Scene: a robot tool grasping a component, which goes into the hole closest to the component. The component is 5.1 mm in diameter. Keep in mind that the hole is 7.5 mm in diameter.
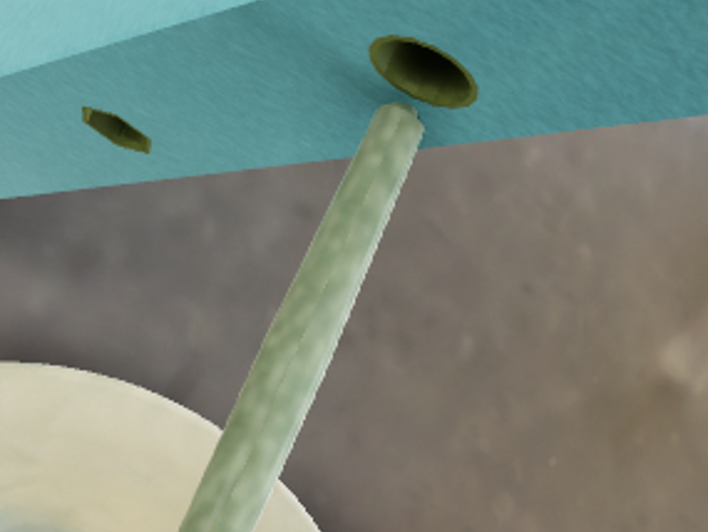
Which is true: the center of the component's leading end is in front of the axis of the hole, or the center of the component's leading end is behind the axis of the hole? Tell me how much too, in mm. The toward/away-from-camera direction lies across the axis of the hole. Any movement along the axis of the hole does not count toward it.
behind, 6 mm

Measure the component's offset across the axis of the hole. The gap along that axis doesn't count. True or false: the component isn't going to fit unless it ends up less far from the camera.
True
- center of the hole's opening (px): (423, 73)
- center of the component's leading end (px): (405, 108)
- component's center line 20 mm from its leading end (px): (300, 342)
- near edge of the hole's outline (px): (433, 50)
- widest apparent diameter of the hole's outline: 105 px
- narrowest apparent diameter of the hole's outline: 49 px
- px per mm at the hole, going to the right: 13.9
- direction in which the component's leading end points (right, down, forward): [0.40, -0.91, 0.08]
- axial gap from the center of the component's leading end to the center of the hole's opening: 0 mm
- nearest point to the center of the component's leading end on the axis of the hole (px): (421, 76)
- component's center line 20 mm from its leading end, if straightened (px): (300, 341)
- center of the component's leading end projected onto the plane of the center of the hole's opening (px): (406, 105)
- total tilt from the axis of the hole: 0.5°
